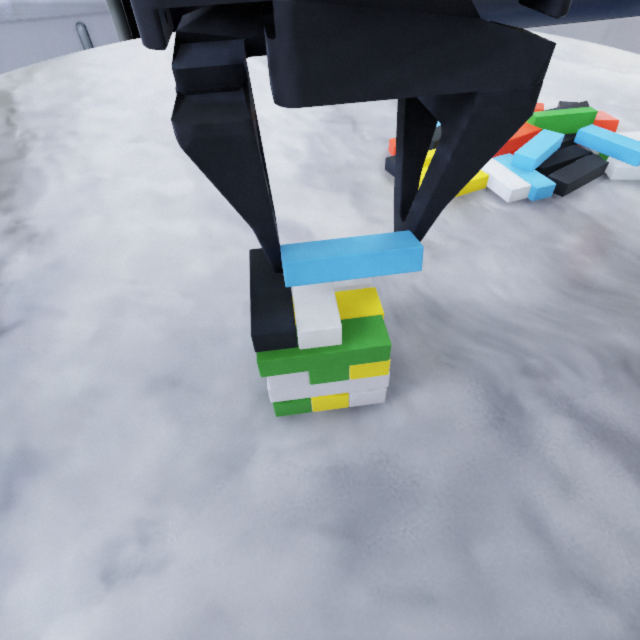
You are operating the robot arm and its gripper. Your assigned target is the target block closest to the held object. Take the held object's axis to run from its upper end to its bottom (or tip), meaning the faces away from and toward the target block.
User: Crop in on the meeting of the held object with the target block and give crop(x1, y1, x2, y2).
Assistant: crop(250, 160, 470, 380)
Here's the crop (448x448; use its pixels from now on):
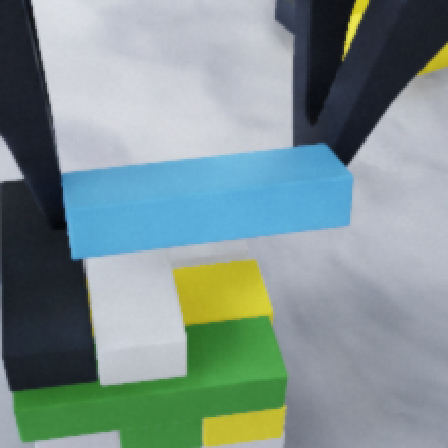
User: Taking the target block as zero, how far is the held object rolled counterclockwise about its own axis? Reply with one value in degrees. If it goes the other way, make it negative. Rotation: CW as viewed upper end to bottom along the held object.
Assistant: 1
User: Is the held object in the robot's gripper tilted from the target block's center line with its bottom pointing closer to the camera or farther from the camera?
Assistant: Closer
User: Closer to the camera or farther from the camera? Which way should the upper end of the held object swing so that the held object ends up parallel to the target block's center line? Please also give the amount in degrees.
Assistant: 13° closer
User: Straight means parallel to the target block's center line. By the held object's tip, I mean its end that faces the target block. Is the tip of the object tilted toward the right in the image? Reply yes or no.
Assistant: yes
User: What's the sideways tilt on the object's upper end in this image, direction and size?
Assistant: Left, 2°
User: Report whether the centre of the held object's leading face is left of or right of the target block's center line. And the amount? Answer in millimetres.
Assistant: 2.8 mm left
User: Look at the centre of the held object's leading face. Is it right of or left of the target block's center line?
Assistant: Left
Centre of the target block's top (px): (217, 289)
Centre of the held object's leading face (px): (204, 223)
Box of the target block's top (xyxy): [162, 256, 276, 325]
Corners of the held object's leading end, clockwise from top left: (66, 220), (322, 190), (351, 227), (72, 261)
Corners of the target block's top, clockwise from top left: (162, 268), (256, 256), (276, 312), (176, 325)
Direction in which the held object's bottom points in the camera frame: [0.06, 0.83, 0.55]
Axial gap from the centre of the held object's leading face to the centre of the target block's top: 17.6 mm
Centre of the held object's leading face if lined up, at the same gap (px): (220, 222)
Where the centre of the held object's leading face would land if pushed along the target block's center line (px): (203, 290)
